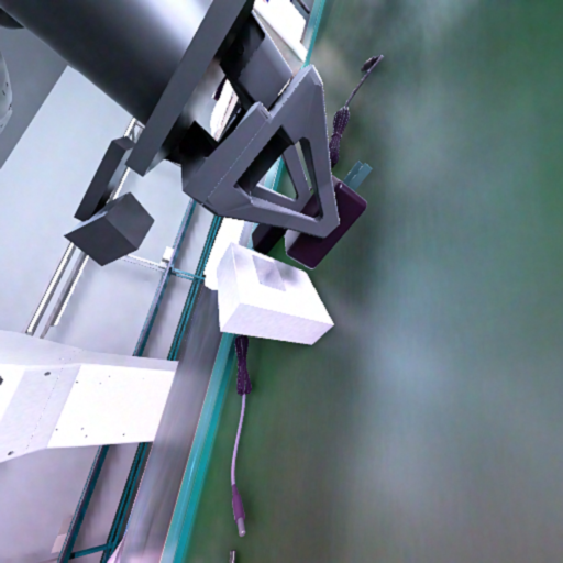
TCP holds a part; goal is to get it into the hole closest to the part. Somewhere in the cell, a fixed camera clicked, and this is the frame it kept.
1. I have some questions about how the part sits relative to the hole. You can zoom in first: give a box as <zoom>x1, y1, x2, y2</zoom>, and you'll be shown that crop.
<zoom>160, 110, 400, 350</zoom>
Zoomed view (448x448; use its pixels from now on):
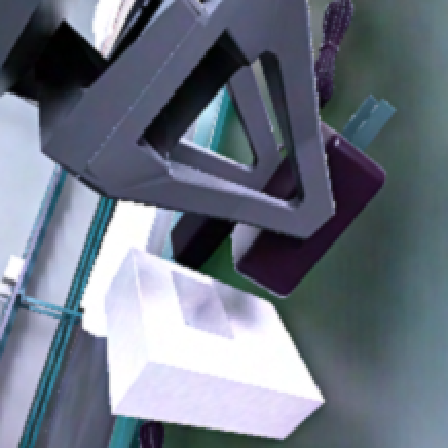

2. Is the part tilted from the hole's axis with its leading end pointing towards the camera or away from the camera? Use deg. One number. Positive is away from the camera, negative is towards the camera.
1

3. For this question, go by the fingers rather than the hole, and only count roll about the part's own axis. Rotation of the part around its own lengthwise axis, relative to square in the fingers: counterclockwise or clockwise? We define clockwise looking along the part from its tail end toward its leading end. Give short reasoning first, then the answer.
Across its leading end, its midline runs from (231, 253) to (277, 281)
Square in the fingers, that would run from (231, 256) to (276, 277)
So it's rolled about 12° clockwise
=> Clockwise

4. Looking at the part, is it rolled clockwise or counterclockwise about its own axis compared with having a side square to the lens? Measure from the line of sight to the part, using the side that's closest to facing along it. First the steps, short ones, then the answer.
Across its leading end, its midline runs from (231, 253) to (277, 281)
Square to the camera, that would run from (232, 249) to (277, 285)
So it's rolled about 20° counterclockwise
=> Counterclockwise

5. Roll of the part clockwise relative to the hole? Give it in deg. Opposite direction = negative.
16

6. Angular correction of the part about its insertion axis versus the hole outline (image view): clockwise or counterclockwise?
counterclockwise

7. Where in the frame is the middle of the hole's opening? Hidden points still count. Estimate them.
(202, 304)

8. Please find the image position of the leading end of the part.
(254, 267)

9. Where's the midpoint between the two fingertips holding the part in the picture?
(295, 206)

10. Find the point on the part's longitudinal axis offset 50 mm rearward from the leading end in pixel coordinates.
(331, 167)

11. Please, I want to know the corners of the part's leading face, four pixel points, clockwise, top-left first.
(229, 236), (272, 263), (283, 302), (232, 272)

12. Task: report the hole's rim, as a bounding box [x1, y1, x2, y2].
[169, 269, 236, 341]

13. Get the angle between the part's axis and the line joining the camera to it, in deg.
71 deg

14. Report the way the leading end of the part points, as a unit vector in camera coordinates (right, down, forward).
[-0.55, 0.69, 0.47]

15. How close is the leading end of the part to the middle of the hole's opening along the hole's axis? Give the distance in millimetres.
27.4 mm

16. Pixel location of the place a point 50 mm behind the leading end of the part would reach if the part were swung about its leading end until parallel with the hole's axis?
(331, 167)

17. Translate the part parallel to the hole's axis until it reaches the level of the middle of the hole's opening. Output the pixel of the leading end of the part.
(220, 311)
